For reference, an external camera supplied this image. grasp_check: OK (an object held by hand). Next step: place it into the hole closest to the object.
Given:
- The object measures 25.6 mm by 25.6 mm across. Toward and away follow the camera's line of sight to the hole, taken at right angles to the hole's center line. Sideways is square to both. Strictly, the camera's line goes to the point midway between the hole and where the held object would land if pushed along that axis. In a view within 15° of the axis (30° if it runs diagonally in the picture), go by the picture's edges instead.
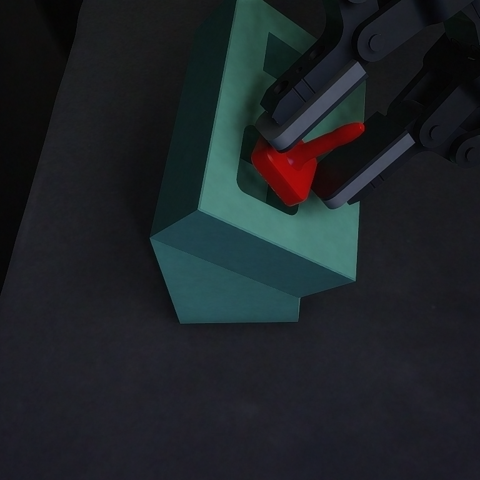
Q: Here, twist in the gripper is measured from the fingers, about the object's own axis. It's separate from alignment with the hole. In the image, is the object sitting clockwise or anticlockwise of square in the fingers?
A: clockwise

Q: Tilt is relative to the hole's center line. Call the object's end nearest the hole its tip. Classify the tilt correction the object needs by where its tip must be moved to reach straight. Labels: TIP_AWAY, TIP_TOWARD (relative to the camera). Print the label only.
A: TIP_AWAY

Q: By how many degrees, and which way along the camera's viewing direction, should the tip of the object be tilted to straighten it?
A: 11.1° away from the camera

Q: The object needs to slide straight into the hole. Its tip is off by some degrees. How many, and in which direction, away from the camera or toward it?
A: 11.1 degrees, toward the camera.

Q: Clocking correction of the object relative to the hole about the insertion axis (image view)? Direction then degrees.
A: CCW 18.7 deg

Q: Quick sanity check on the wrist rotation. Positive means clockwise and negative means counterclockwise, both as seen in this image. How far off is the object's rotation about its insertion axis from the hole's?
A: 18.7°

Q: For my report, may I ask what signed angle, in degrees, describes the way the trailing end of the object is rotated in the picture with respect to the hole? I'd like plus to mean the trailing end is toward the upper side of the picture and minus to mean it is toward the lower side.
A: -4.9°
